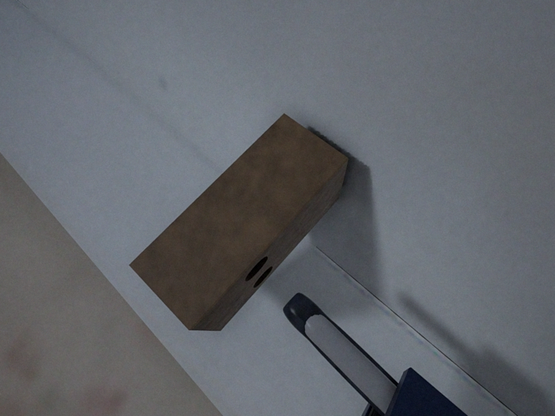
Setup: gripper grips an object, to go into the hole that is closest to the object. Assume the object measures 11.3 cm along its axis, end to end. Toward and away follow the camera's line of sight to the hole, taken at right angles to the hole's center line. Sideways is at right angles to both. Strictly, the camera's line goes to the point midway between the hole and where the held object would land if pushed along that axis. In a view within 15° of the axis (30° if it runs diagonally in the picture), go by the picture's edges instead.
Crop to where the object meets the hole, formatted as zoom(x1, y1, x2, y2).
zoom(200, 220, 390, 410)
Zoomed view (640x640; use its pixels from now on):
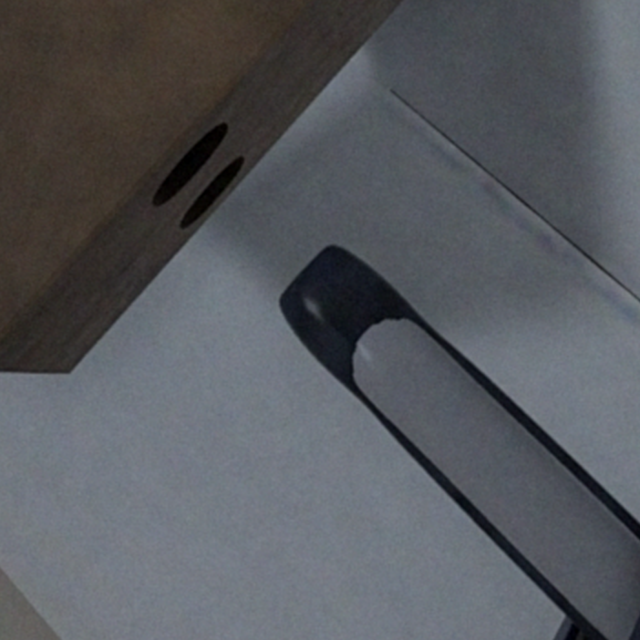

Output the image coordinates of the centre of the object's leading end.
(304,272)

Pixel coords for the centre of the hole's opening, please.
(190,164)

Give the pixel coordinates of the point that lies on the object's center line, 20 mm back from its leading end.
(453,420)

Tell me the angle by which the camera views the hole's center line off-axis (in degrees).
77.0

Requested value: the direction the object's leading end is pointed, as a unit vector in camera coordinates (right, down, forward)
[-0.71, -0.62, 0.33]

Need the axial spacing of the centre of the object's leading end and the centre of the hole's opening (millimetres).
16

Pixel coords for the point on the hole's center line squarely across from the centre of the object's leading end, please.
(305,270)

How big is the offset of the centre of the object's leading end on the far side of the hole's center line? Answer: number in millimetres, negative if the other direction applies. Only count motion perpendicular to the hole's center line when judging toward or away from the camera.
0

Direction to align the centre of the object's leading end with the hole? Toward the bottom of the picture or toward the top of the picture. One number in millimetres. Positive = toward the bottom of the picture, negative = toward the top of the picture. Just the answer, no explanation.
0

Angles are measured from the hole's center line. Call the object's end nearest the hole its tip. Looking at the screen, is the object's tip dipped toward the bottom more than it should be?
No

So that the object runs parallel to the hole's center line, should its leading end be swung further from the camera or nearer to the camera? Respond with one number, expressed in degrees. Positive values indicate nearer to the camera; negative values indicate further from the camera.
1.7

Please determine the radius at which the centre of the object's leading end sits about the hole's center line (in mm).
0
